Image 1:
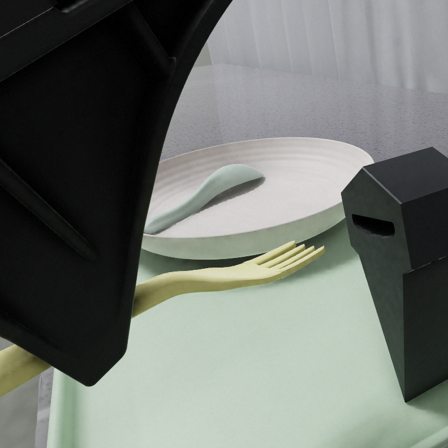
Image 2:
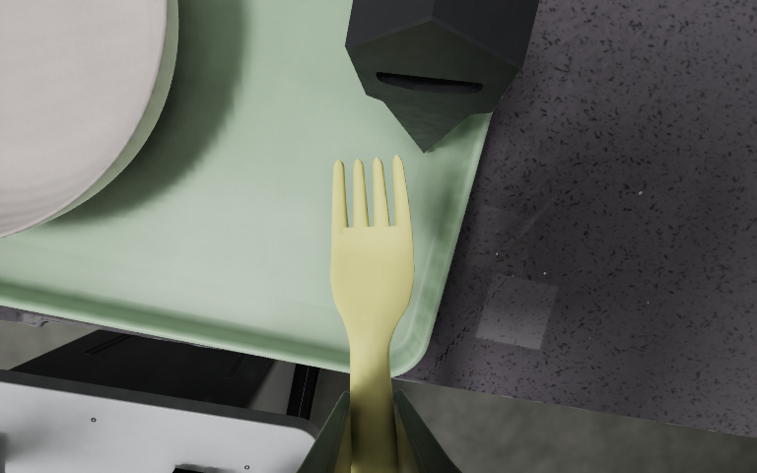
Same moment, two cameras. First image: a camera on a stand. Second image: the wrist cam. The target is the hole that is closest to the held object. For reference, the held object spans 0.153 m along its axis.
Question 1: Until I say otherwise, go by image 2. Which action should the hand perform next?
Tilt the held object's back end 14 deg left, pivoting on its leading end. Shift the held object 13 mm right and 6 mm closer to the camera. Then guide it straight in.
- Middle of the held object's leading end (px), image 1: (309, 247)
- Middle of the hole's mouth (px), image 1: (372, 227)
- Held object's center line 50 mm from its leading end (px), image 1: (195, 309)
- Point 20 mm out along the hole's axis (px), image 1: (327, 243)
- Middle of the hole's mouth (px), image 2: (427, 84)
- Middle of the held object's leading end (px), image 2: (367, 158)
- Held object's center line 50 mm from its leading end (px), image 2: (374, 314)
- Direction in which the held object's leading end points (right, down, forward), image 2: [-0.04, -0.99, -0.12]
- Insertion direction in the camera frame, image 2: [0.20, -0.97, -0.10]
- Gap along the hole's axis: 21 mm
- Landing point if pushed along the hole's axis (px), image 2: (382, 85)
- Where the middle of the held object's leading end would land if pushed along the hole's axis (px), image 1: (355, 230)
